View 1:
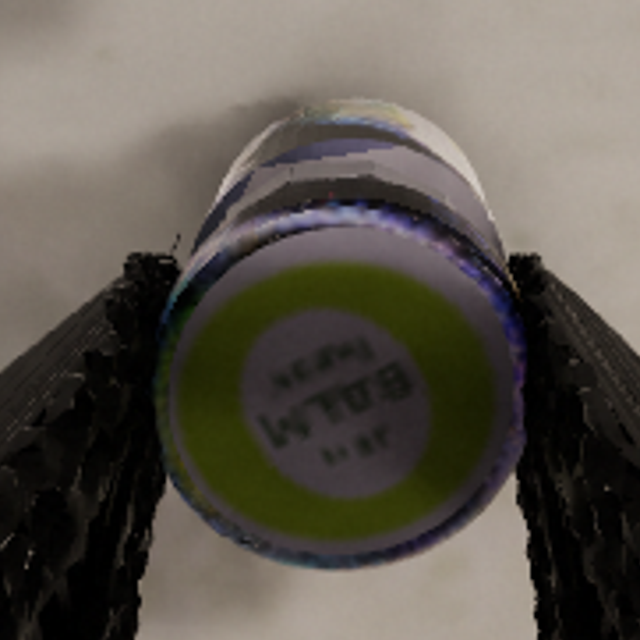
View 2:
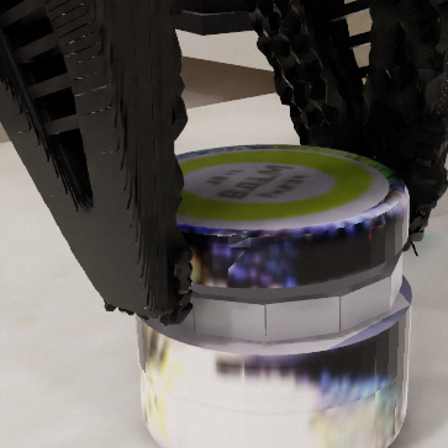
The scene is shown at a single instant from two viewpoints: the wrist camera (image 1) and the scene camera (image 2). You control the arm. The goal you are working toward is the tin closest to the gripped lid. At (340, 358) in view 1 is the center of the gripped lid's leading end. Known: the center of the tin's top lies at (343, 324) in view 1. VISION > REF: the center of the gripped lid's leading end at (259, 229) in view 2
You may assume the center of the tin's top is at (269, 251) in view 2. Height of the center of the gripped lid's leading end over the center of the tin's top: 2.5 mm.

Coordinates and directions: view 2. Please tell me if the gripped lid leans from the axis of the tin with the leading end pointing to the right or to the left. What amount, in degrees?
1° left
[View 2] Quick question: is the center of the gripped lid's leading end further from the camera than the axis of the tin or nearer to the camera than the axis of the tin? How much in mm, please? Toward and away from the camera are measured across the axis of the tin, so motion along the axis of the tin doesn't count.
2.1 mm further
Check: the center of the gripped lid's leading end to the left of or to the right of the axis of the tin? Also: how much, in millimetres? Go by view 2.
1.4 mm left
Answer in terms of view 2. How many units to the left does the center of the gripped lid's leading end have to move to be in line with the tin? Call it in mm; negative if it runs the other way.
-1.4
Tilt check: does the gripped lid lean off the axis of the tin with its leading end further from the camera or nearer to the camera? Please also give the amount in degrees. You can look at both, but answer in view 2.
1° further
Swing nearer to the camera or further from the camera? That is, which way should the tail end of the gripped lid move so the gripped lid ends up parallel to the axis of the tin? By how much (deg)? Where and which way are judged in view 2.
1° further
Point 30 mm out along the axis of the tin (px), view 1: (333, 542)
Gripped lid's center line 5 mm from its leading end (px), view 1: (339, 386)
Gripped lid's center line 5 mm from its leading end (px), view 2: (259, 194)
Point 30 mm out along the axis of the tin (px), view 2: (265, 27)
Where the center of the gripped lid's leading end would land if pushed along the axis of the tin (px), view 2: (259, 246)
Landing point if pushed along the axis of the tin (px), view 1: (341, 345)
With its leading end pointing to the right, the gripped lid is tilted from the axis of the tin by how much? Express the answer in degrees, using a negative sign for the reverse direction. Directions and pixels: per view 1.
0
